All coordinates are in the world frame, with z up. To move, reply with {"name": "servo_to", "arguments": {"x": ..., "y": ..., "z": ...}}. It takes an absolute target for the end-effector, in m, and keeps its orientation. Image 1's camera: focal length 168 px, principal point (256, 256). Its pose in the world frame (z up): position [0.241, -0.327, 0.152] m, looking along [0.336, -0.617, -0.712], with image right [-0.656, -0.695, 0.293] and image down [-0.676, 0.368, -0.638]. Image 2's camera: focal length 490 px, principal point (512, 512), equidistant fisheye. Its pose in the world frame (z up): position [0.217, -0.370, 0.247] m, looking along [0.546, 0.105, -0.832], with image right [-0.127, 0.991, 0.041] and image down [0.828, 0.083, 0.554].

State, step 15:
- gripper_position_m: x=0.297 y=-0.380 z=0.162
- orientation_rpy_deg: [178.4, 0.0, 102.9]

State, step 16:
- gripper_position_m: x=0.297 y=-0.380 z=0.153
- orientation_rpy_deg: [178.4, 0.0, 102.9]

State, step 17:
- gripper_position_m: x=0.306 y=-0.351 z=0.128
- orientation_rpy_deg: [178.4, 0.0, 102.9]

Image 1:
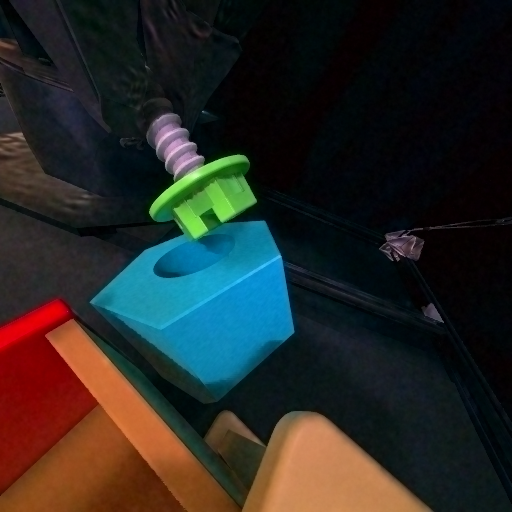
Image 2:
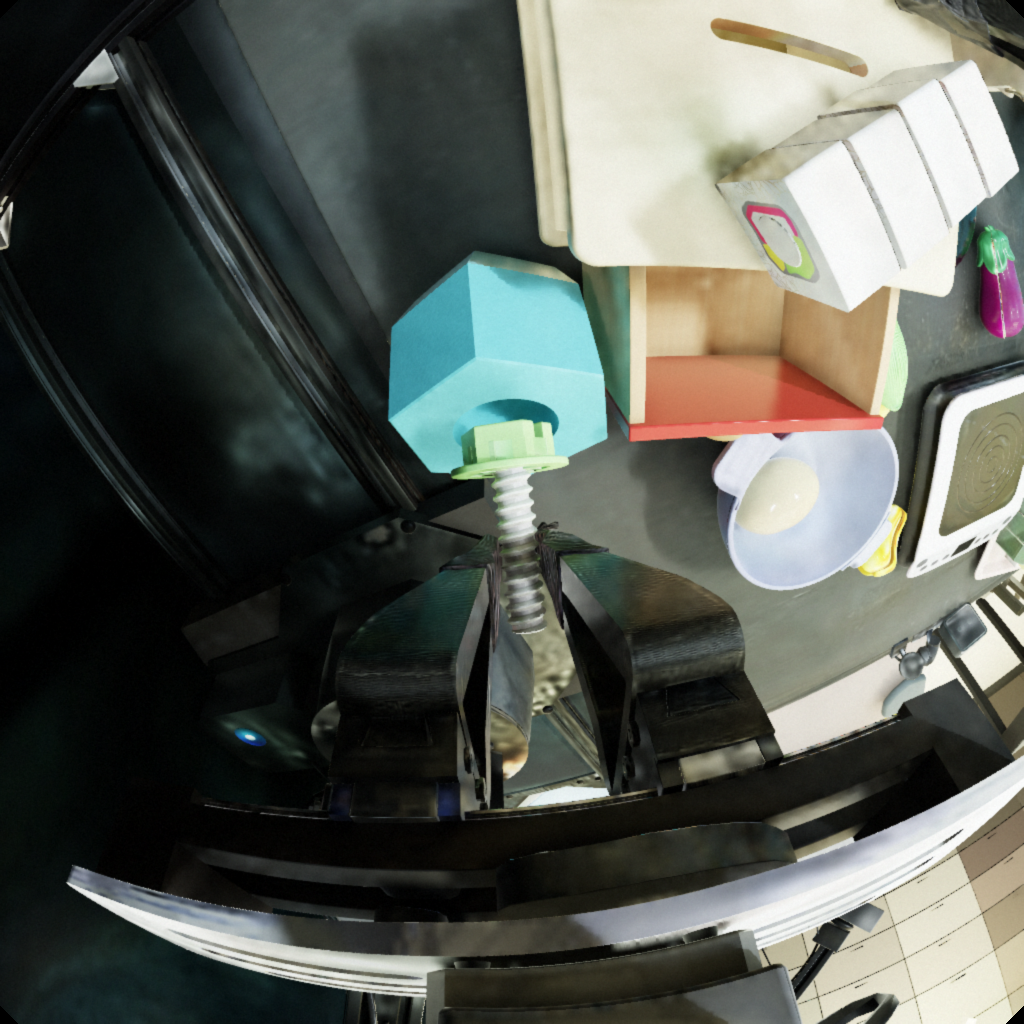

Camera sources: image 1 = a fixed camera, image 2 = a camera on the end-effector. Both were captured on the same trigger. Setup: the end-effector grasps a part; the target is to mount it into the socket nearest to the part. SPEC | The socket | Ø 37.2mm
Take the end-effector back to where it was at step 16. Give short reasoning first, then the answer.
Now at x=0.306 y=-0.351 z=0.128
Move by x=-0.009 y=-0.029 z=0.025
x: 0.306 - 0.009 = 0.297
y: -0.351 - 0.029 = -0.380
z: 0.128 + 0.025 = 0.153
So: {"name": "servo_to", "arguments": {"x": 0.297, "y": -0.380, "z": 0.153}}

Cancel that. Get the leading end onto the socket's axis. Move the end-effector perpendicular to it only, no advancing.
{"name": "servo_to", "arguments": {"x": 0.325, "y": -0.347, "z": 0.115}}

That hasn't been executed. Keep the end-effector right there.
{"name": "servo_to", "arguments": {"x": 0.306, "y": -0.351, "z": 0.128}}
